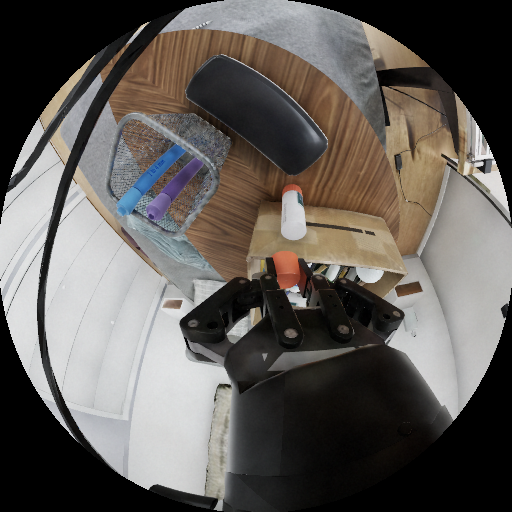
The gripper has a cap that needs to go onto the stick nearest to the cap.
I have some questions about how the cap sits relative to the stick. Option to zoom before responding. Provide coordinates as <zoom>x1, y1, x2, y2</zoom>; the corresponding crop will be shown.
<zoom>230, 190, 330, 290</zoom>
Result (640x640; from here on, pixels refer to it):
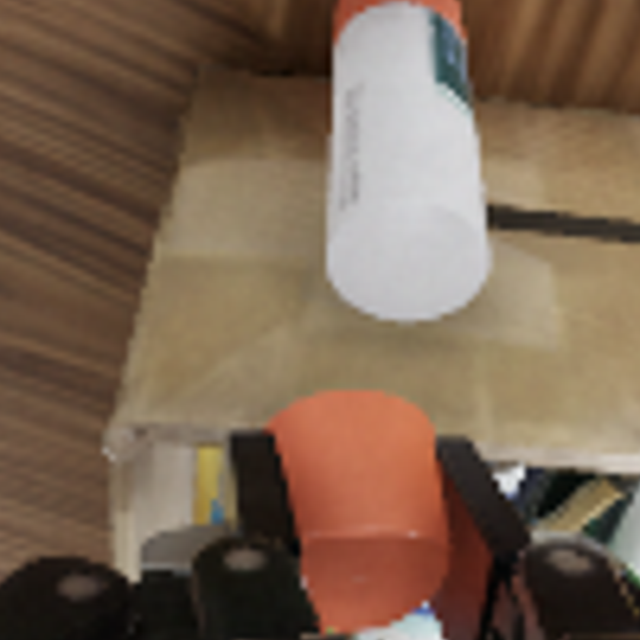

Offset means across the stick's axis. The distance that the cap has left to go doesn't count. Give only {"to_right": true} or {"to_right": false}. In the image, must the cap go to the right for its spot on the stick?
{"to_right": true}

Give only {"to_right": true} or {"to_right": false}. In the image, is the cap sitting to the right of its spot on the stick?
{"to_right": false}

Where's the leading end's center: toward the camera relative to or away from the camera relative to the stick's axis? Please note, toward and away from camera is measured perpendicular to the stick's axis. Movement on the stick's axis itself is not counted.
Away

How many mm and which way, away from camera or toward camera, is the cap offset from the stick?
13.3 mm away from the camera.

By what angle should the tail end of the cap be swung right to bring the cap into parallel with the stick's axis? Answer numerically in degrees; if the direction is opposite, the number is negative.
-6

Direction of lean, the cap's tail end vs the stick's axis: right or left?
Right

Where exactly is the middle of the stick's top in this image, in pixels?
(408, 263)

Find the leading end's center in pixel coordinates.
(346, 449)

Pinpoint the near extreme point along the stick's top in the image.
(409, 199)

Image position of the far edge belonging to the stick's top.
(406, 322)

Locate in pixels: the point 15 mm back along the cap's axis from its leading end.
(353, 530)

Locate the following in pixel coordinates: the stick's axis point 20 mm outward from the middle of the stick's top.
(409, 354)

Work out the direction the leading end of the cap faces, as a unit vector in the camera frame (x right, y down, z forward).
[0.03, -0.76, 0.65]

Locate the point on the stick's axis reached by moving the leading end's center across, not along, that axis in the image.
(410, 393)

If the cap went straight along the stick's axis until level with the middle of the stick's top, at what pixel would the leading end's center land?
(351, 321)

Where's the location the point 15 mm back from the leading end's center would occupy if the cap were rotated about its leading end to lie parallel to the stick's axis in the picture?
(342, 531)
